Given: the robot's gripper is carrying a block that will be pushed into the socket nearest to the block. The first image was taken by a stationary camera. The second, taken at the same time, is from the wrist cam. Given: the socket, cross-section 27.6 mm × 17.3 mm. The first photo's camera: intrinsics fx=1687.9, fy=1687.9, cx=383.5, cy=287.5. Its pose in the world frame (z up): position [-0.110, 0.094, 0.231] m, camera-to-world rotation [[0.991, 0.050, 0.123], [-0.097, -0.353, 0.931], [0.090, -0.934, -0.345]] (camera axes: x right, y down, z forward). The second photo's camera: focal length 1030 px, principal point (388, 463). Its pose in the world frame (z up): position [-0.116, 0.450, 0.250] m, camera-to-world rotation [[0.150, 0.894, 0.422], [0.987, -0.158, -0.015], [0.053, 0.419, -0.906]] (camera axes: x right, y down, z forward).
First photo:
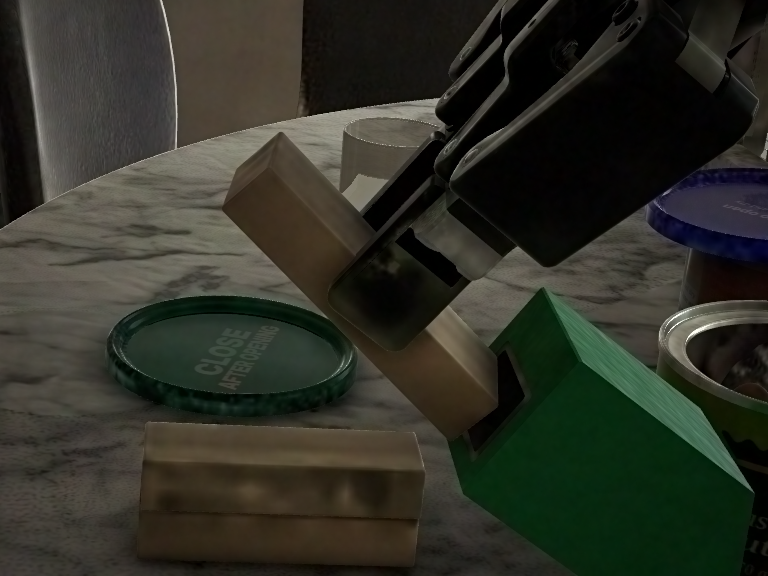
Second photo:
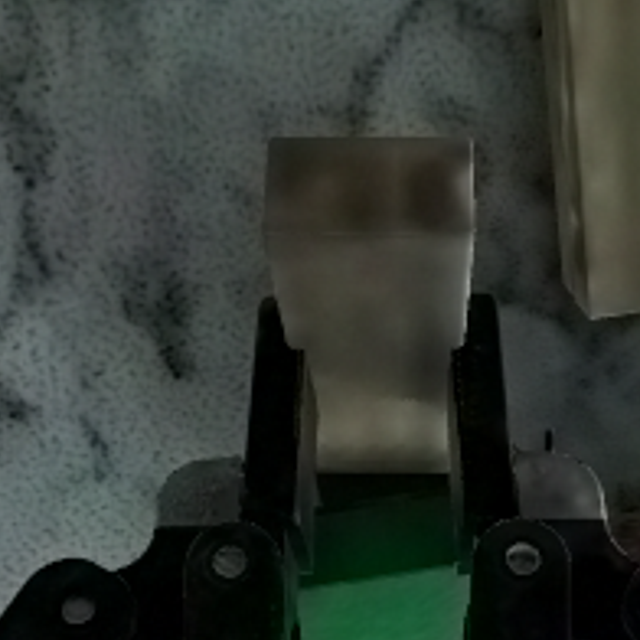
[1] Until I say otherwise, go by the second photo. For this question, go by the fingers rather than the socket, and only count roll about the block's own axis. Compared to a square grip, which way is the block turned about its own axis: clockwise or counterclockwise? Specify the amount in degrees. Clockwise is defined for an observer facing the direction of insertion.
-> clockwise, 1 degree
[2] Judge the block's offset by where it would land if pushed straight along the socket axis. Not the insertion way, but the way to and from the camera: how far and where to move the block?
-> 2.6 mm closer to the camera
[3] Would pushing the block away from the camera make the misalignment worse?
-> Yes
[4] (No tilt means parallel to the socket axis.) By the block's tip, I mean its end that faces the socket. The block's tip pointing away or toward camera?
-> away
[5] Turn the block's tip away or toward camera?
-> toward
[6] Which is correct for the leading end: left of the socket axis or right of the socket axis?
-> right
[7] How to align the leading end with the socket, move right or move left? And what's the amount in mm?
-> left, 2.4 mm
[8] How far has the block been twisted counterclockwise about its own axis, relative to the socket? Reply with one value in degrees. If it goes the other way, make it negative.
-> -8
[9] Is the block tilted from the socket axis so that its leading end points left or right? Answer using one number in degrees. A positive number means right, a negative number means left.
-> -3
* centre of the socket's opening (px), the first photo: (490, 399)
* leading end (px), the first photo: (475, 399)
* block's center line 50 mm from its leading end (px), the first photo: (329, 249)
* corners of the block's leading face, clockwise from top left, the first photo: (452, 392), (498, 356), (500, 406), (450, 443)
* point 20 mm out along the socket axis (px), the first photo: (424, 350)
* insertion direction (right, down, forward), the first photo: [0.77, 0.57, 0.30]
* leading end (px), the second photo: (384, 437)
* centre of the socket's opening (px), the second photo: (375, 456)
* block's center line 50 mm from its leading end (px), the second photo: (375, 296)
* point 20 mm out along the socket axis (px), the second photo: (362, 397)
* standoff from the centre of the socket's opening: 1.9 mm
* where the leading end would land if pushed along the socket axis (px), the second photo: (385, 442)
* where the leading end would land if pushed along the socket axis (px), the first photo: (481, 403)
